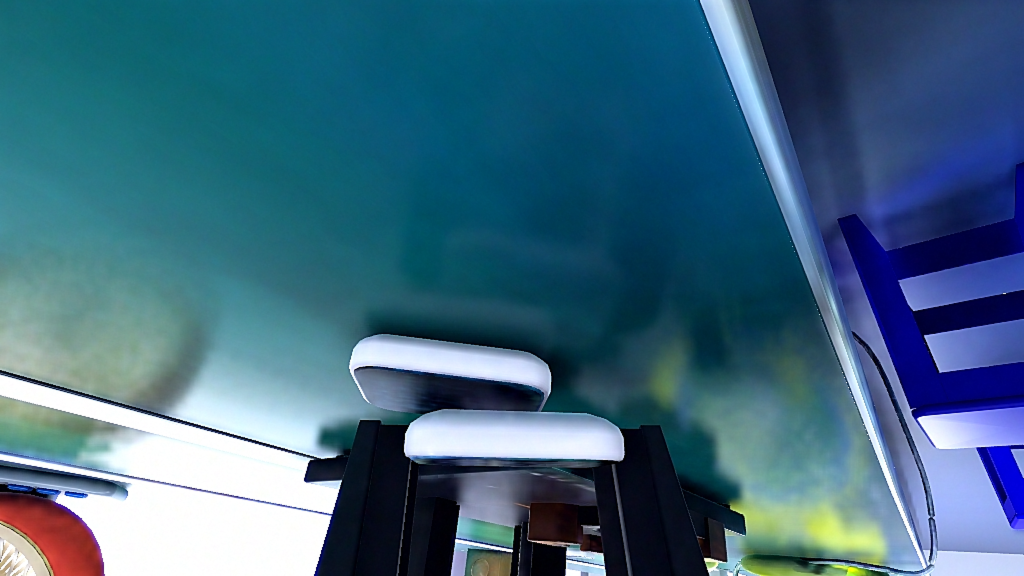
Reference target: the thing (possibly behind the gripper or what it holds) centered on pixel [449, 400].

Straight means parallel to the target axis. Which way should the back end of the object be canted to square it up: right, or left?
It should be canted left.
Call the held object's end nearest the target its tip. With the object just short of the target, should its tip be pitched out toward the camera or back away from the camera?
Back away from the camera
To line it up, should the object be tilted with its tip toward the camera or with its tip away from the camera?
Tilt it 8° with its tip away from the camera.
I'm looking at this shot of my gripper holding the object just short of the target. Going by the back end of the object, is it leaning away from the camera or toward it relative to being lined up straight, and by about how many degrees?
Away from the camera, 8°
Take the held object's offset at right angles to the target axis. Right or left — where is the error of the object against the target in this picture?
Right
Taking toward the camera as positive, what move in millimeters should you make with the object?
-5.0 mm
